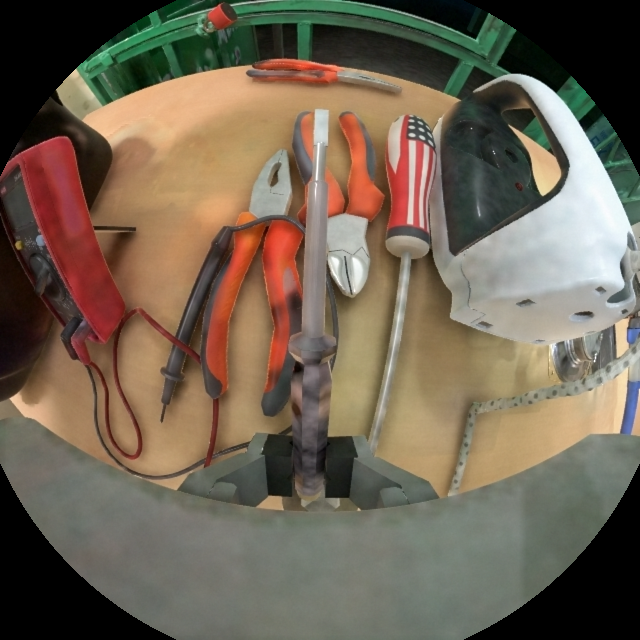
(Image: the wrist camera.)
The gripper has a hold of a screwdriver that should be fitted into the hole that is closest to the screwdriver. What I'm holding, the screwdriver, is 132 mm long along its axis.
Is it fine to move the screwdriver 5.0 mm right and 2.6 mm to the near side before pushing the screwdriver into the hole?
Yes. It's already straight, so go ahead.

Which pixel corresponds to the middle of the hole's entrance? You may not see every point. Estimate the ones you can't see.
[320, 499]

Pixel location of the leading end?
[308, 492]

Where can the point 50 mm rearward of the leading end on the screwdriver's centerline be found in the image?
[310, 409]

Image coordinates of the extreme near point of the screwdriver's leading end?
[308, 501]

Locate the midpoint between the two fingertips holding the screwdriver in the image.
[309, 449]

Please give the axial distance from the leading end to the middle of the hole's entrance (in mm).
1.4 mm

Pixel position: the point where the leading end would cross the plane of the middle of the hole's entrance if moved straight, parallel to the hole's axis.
[308, 494]
